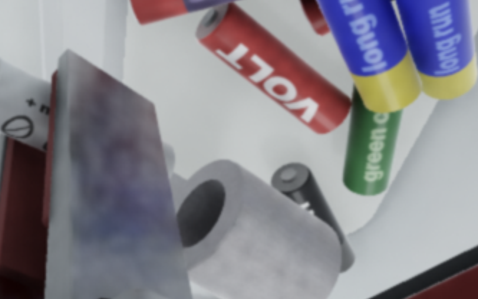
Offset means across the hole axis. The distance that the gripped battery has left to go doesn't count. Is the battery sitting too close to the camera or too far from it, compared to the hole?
Too close
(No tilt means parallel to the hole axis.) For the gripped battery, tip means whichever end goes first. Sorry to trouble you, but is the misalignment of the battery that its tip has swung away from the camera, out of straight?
Yes
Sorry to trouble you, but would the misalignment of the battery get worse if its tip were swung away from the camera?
Yes
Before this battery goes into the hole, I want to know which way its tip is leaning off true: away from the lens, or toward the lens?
Away from the lens
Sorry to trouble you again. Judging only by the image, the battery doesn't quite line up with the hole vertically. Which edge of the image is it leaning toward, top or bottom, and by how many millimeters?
Top, 4.1 mm
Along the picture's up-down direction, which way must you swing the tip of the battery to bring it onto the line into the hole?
Downward
